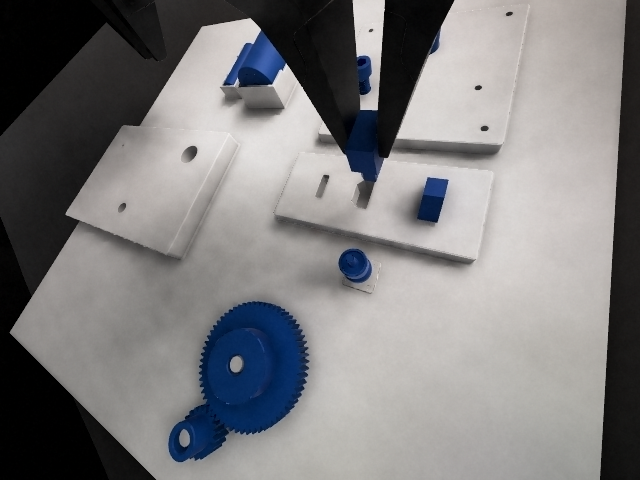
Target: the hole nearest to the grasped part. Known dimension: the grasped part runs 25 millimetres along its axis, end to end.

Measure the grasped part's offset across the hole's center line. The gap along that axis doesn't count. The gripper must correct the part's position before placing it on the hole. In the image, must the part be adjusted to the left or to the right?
To the left
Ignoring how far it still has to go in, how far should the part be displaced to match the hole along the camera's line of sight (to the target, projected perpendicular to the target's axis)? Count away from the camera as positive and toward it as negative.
-1.7 mm
